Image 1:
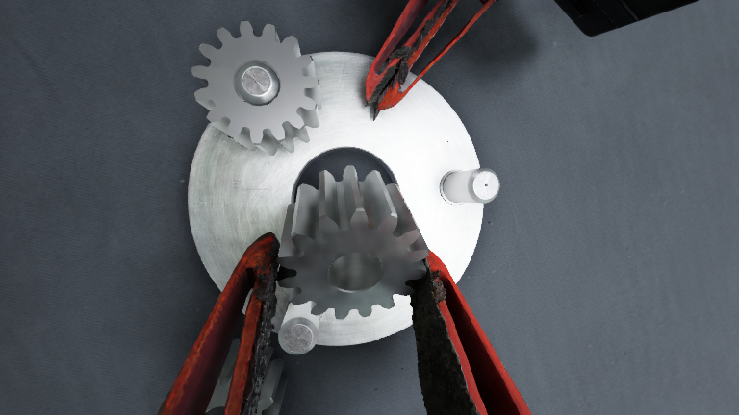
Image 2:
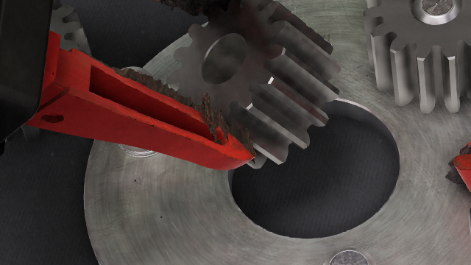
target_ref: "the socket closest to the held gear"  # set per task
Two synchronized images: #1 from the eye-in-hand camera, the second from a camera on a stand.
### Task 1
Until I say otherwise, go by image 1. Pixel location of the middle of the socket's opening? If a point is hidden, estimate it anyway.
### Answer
(347, 202)
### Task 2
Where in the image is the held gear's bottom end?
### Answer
(348, 220)
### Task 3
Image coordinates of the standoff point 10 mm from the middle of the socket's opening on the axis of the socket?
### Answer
(349, 202)
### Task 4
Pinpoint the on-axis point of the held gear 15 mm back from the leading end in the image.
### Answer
(352, 248)
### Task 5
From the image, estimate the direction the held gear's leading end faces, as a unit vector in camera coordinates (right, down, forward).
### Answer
[-0.15, -0.55, 0.82]
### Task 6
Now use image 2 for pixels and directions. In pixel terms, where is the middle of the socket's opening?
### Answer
(313, 165)
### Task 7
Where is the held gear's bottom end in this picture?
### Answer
(280, 100)
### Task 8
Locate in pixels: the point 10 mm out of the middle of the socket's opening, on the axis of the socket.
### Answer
(309, 144)
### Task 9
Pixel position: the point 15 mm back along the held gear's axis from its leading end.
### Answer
(247, 76)
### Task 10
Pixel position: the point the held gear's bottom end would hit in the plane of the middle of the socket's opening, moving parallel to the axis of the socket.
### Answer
(293, 163)
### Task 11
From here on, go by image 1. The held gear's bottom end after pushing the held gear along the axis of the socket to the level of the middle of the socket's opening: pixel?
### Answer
(344, 214)
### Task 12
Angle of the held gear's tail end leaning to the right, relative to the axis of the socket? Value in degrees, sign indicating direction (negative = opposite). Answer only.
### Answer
1
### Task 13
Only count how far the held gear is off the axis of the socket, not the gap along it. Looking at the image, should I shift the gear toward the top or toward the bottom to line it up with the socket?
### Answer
Shift it toward the top of the image.
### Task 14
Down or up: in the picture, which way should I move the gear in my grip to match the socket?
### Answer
up
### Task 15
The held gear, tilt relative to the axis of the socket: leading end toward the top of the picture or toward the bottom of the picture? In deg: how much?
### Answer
31 degrees up
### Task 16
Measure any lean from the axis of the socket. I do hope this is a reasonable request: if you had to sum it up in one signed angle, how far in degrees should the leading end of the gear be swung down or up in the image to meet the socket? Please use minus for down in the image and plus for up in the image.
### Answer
-31°
